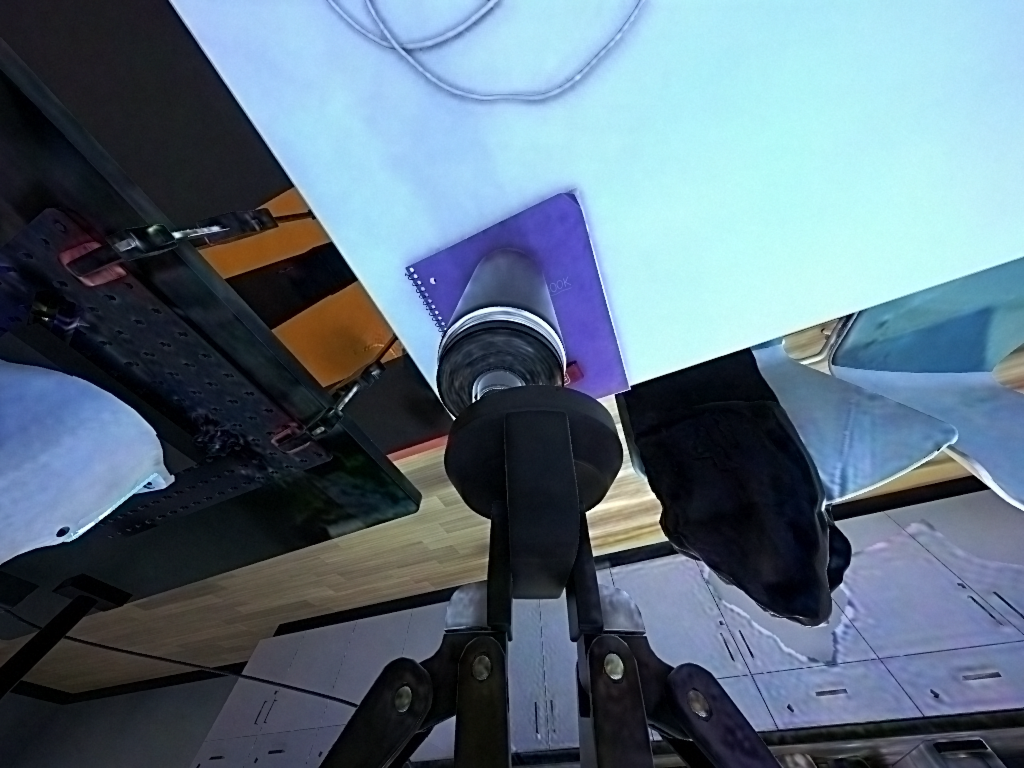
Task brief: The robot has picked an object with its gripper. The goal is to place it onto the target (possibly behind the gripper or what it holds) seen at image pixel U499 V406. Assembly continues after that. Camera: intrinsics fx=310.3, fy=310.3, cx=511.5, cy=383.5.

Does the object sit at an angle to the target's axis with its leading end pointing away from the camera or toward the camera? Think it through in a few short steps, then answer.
If it were straight, the object would be seen about 44° from end-on
It's seen about 53° from end-on
Its back end leans 53 - 44 = 9° away from the camera, so its leading end points toward the camera
Final answer: toward

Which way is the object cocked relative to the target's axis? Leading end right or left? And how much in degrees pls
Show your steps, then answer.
Leading end at [531, 444]
50 mm back along its center line: [539, 563]
If it were straight, that would be at [537, 552]
The difference has a component of 3.2 px right
At about 2.99 px/mm, that's 3.2 / 2.99 = 1.1 mm
Its back end leans asin(1.1 / 50) = 1° that way, so its leading end points left
Final answer: 1° left

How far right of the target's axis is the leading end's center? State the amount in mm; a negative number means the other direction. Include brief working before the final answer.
Leading end at [531, 444], target at [499, 406]
Gap along the axis ≈ 27.9 mm
Pushed straight on, it lands at [529, 408]
Its miss has a component of 30.4 px right
Scale that way ≈ 1.86 px/mm
Offset = 30.4 / 1.86 = 16.3 mm
Final answer: +16.3

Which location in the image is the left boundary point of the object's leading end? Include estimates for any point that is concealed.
[448, 445]

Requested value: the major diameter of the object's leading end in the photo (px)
168

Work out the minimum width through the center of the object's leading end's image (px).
103

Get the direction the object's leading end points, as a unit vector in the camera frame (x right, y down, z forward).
[-0.01, -0.67, 0.74]
